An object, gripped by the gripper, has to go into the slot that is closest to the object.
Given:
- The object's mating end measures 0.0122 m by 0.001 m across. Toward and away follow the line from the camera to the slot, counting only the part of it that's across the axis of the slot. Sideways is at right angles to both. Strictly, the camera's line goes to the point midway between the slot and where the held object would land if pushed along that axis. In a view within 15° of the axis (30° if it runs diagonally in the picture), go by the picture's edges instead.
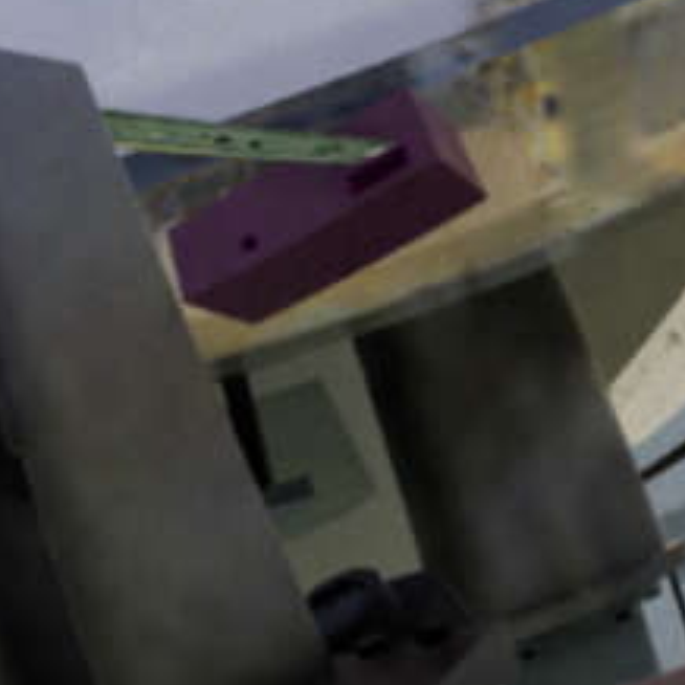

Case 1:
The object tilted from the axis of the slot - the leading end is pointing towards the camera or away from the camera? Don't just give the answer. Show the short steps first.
Leading end at [375, 153]
50 mm back along its center line: [254, 143]
If it were straight, that would be at [264, 73]
The difference has a component of 25.8 px towards the camera
At about 3.86 px/mm, that's 25.8 / 3.86 = 6.7 mm
Its tail end leans asin(6.7 / 50) = 8° that way, so its leading end points away from the camera
So: Away
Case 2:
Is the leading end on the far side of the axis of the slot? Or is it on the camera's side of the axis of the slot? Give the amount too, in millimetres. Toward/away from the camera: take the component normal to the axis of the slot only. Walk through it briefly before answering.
Leading end at [375, 153], slot at [377, 170]
Gap along the axis ≈ 2.5 mm
Pushed straight in, it lands at [380, 156]
Its miss has a component of 5.8 px away from the camera
Scale that way ≈ 3.44 px/mm
Offset = 5.8 / 3.44 = 1.7 mm
So: 1.7 mm to the far side
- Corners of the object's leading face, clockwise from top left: [354, 160], [396, 141], [397, 145], [355, 164]
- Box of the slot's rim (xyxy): [344, 143, 410, 197]
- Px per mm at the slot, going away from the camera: 3.4
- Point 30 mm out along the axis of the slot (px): [317, 129]
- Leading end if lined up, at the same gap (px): [372, 167]
